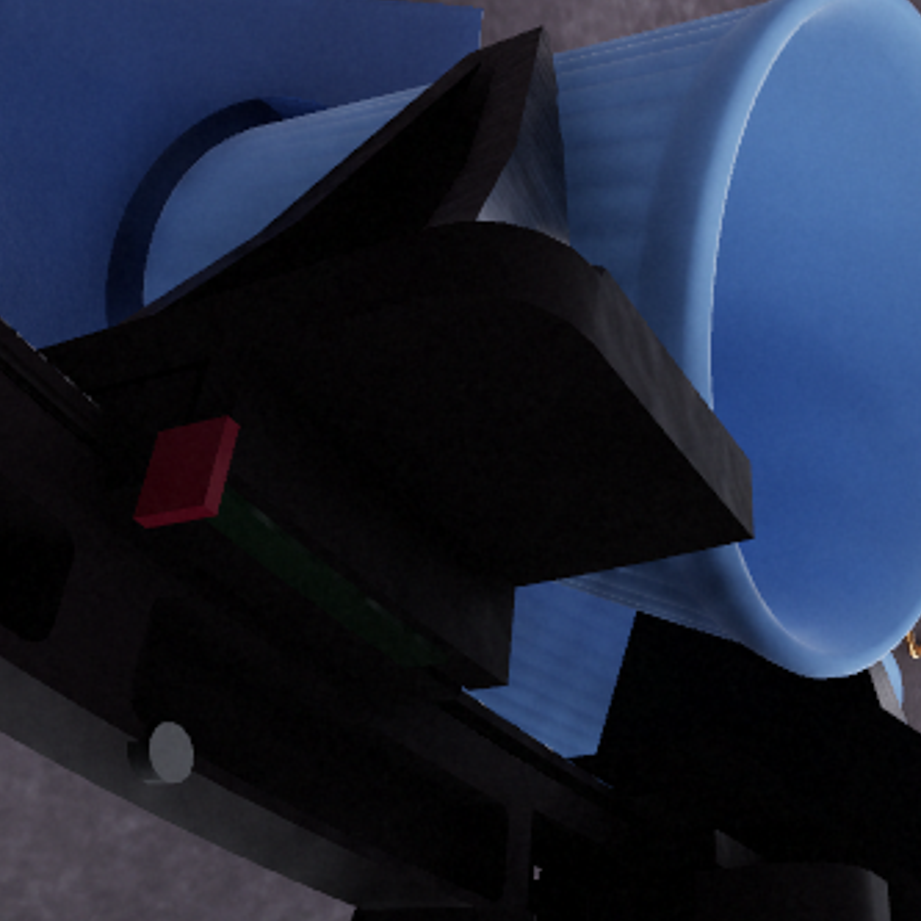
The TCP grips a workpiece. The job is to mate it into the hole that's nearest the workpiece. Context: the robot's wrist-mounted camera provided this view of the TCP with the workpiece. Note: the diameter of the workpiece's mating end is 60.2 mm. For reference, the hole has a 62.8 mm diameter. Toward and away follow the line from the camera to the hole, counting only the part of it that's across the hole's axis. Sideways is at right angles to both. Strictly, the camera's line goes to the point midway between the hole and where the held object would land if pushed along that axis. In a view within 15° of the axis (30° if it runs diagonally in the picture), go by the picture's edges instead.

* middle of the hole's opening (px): (272, 284)
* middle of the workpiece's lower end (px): (279, 295)
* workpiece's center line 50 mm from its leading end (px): (513, 312)
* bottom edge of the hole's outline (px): (211, 459)
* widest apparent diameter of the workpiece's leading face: 335 px
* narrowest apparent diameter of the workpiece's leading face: 257 px
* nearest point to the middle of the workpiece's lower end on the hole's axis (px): (293, 292)
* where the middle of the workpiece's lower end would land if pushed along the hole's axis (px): (258, 287)
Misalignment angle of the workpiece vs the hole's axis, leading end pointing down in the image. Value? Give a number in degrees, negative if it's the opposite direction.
10
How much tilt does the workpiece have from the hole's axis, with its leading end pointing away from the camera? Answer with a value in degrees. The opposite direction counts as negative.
-1
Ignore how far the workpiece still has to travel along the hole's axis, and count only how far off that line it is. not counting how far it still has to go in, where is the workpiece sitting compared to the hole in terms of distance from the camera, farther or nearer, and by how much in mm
nearer, 2.5 mm
